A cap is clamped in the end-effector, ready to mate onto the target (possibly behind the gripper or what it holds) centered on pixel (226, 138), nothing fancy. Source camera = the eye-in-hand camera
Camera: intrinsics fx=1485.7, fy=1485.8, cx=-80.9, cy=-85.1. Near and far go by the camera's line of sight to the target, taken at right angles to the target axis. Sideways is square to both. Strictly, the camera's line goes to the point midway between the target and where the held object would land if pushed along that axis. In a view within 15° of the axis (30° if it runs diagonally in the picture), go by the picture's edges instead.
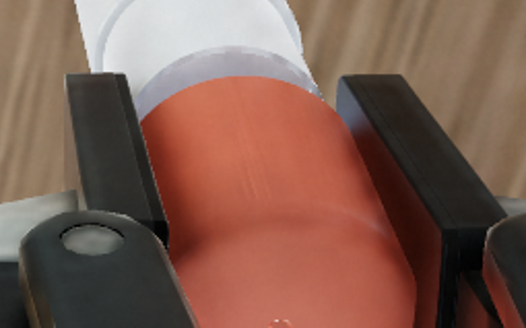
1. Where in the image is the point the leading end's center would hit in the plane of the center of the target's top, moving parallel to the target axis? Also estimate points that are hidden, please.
[229, 161]

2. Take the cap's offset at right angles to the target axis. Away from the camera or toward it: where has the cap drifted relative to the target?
Away from it

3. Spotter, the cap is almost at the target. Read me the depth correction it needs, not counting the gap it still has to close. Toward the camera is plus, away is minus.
+2.8 mm

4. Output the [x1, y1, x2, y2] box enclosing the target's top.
[122, 46, 329, 226]

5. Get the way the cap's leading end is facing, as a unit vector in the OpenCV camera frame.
[0.04, -0.36, 0.93]

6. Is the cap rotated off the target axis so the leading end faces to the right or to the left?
right

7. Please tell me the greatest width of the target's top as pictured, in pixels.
208

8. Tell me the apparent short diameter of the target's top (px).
178

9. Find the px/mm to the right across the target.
9.1

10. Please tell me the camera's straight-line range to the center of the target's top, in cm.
17.1 cm

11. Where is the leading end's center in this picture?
[237, 183]
